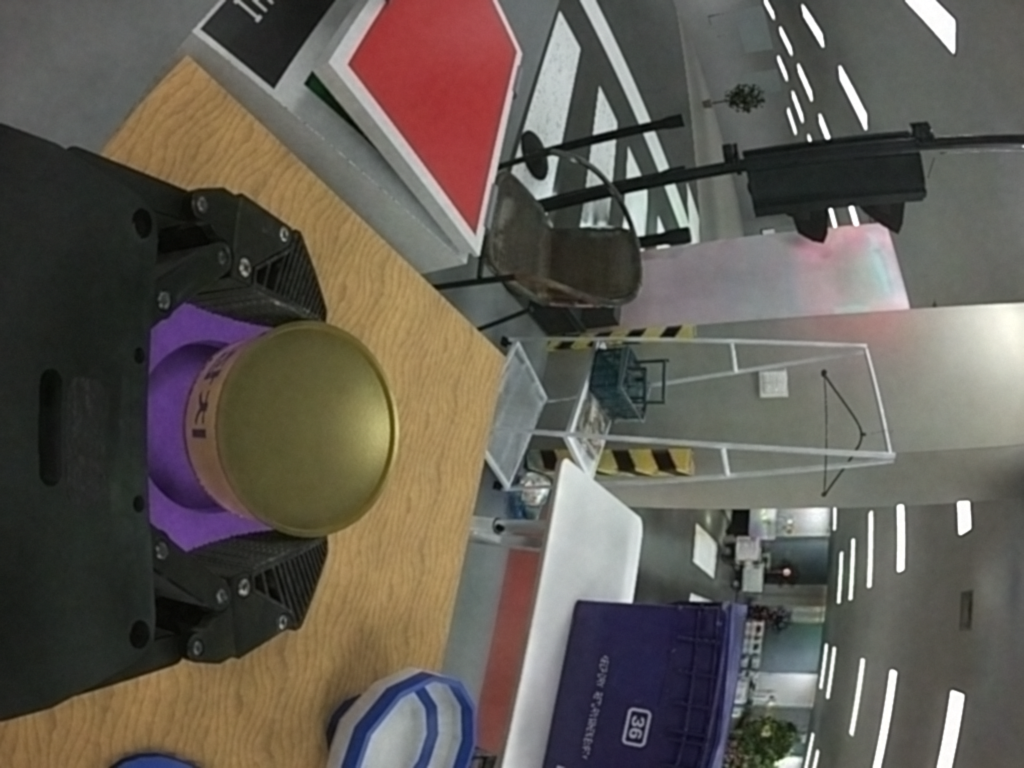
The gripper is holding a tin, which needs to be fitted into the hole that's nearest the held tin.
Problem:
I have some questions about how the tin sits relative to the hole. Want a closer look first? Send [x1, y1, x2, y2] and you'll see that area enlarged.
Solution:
[90, 220, 420, 550]
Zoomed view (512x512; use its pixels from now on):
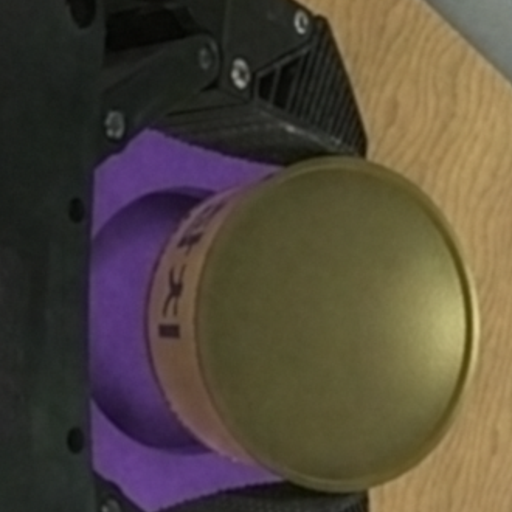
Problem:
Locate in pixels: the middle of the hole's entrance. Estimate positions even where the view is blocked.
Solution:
(192, 321)
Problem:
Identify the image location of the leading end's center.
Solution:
(275, 323)
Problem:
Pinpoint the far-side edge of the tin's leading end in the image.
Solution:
(389, 326)
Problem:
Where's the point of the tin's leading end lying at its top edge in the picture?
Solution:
(280, 182)
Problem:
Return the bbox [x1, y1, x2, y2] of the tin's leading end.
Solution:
[142, 182, 389, 465]
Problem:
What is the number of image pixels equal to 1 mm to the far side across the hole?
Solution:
3.0
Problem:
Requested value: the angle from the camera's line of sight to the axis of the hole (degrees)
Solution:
25 deg
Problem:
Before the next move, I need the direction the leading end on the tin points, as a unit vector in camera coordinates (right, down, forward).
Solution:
[-0.81, 0.07, 0.59]
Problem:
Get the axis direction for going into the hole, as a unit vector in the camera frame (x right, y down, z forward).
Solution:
[-0.86, 0.05, 0.51]
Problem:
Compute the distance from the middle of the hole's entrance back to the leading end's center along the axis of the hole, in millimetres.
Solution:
34.1 mm
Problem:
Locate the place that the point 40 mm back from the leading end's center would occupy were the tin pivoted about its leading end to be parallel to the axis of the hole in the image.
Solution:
(367, 326)
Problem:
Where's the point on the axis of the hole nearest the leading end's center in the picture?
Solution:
(247, 322)
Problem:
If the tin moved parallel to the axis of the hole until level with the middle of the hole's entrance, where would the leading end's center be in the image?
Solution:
(217, 322)
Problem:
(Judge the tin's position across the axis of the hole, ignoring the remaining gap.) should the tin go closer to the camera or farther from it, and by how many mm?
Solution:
closer to the camera, 8.6 mm
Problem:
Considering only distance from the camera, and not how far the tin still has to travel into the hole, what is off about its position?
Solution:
It is too far from the camera
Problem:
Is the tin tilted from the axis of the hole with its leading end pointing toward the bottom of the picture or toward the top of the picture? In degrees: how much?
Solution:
Down, 1 deg
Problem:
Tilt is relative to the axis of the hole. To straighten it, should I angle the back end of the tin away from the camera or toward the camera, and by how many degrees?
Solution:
Away from the camera, 5 degrees
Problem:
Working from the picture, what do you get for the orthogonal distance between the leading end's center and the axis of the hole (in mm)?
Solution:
8.6 mm
